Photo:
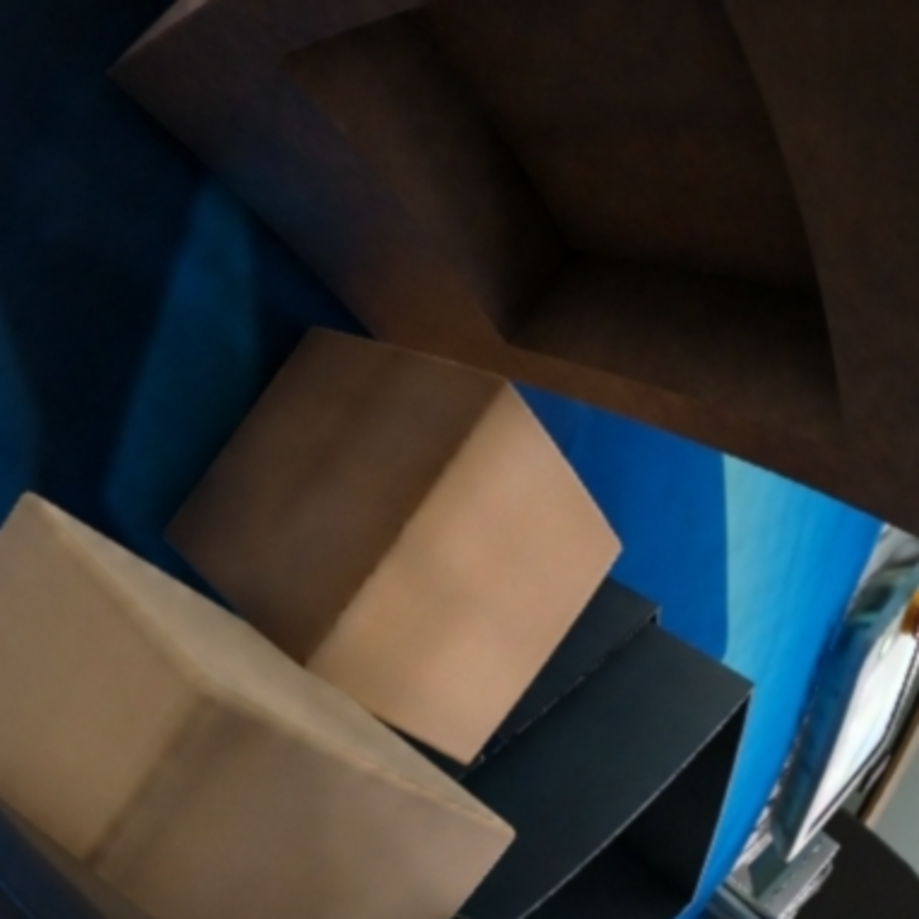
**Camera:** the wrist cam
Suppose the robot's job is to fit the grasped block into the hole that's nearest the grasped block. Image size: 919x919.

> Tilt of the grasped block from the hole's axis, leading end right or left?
left

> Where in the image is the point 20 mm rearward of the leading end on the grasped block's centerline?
[181, 778]

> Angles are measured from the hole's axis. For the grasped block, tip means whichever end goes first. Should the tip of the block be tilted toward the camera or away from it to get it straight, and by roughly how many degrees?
Toward the camera, 2°

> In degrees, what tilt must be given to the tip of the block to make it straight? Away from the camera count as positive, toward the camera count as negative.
-2°

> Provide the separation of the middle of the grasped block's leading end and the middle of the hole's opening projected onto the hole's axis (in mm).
65.3

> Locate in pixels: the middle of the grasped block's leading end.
[266, 657]

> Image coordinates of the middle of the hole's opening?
[570, 221]

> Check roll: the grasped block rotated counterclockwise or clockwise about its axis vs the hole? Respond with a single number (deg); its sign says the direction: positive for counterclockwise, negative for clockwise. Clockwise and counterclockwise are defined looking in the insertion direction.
-1

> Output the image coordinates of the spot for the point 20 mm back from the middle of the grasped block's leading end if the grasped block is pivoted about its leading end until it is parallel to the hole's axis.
[174, 771]

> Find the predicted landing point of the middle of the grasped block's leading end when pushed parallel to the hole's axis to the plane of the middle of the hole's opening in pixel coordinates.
[546, 281]

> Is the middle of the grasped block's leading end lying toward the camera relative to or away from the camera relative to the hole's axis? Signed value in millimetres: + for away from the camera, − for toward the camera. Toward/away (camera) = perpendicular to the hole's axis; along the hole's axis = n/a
16.7

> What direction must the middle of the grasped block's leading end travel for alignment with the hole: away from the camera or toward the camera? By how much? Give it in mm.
16.7 mm toward
